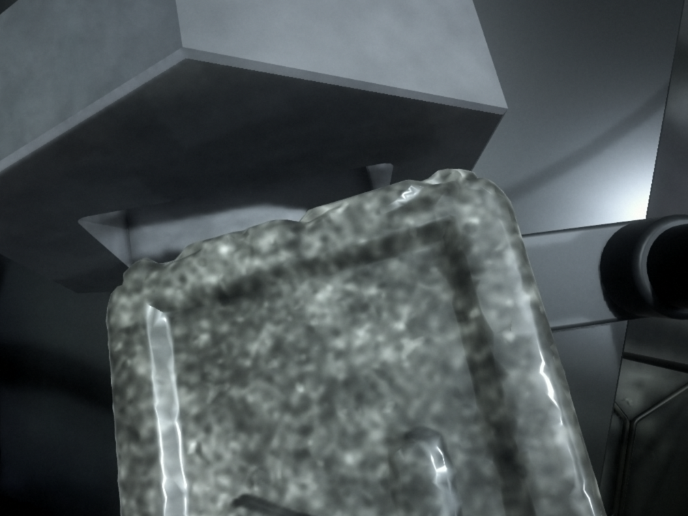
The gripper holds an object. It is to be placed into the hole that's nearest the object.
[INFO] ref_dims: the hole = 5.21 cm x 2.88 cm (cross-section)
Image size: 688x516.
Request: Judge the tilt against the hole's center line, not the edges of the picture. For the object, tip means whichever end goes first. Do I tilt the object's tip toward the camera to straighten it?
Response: Yes.
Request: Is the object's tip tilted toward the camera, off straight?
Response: No.
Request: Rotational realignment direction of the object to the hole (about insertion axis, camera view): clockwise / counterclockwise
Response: clockwise
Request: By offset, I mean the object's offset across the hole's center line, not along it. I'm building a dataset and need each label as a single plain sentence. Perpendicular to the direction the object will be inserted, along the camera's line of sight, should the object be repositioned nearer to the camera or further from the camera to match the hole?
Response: It should be repositioned further from the camera.
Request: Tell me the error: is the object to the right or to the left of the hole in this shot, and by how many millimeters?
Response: To the right, 9.5 millimeters
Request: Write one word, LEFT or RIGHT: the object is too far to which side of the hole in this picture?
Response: RIGHT
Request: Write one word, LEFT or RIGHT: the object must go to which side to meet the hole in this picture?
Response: LEFT
